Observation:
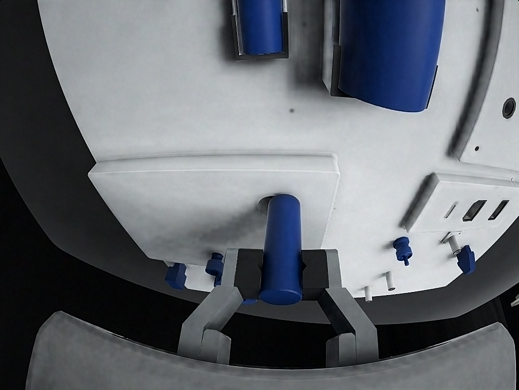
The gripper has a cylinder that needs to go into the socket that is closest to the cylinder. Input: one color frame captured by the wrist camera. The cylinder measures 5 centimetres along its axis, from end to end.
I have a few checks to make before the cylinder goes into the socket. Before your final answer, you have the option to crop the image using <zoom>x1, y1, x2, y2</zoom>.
<zoom>220, 140, 420, 340</zoom>
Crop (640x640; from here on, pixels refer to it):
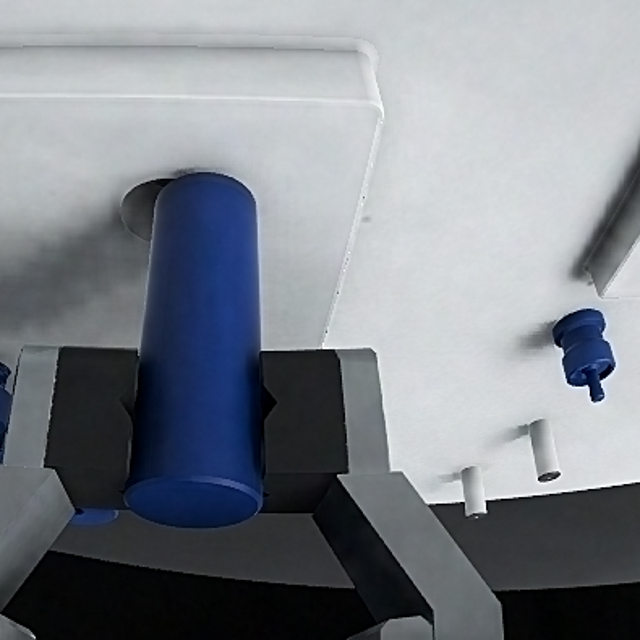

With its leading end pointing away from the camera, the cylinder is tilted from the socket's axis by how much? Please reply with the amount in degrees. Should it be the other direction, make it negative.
4

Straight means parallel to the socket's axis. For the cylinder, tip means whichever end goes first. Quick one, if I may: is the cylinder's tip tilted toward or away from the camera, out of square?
Away

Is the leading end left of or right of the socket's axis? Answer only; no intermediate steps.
right

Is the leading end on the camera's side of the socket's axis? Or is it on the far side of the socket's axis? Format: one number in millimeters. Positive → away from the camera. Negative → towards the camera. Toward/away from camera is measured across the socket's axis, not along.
-4.0

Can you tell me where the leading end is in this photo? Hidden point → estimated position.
(205, 208)

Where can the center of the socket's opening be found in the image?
(171, 214)

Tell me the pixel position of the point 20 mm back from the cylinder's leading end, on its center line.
(202, 307)

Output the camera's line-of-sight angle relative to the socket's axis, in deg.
49

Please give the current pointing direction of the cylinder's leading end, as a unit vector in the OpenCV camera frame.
[0.10, -0.67, 0.74]

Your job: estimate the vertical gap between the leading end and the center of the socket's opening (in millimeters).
1.8

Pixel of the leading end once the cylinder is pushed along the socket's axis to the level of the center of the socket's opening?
(206, 199)

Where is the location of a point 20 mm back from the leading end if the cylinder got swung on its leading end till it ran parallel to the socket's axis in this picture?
(202, 313)
